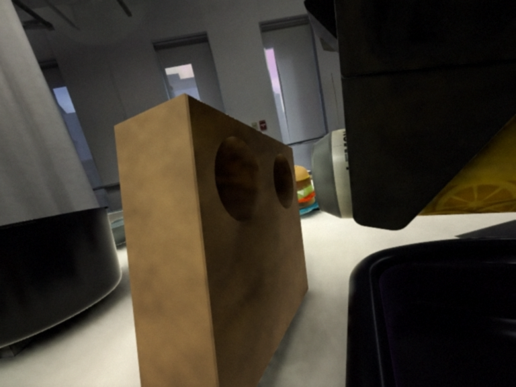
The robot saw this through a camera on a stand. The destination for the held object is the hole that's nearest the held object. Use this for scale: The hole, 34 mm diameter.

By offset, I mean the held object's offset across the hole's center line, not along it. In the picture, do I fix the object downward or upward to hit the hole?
Fix it upward in the picture.

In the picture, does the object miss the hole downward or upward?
It misses downward in the picture.

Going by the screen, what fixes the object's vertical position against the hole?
Bring it higher

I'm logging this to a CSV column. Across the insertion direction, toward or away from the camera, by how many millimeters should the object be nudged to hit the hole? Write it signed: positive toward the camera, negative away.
1.3

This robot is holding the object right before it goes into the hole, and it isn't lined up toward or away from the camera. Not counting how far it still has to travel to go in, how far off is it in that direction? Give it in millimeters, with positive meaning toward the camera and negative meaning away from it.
-1.3 mm

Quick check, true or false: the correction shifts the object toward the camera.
True
